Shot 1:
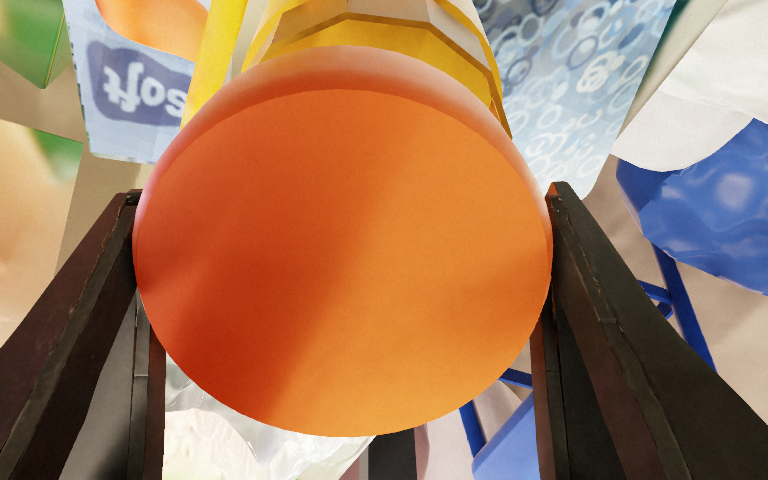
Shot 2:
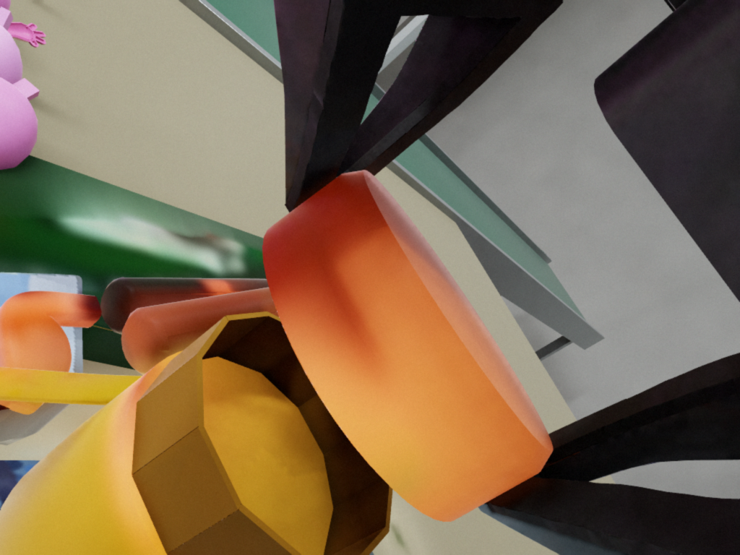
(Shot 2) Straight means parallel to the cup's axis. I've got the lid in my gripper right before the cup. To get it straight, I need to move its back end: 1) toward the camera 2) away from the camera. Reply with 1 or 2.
1
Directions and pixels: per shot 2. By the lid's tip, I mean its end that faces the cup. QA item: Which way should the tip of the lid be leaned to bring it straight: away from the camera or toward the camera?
The tip should be leaned 9.6° away from the camera.
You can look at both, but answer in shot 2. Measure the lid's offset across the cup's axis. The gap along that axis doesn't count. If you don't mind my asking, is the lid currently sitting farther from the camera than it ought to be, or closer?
closer
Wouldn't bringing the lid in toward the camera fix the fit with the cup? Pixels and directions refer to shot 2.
No
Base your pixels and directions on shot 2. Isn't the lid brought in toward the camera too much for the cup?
Yes
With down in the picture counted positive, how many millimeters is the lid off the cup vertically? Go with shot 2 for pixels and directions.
-4.3 mm
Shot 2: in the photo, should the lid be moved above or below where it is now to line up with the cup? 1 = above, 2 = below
2
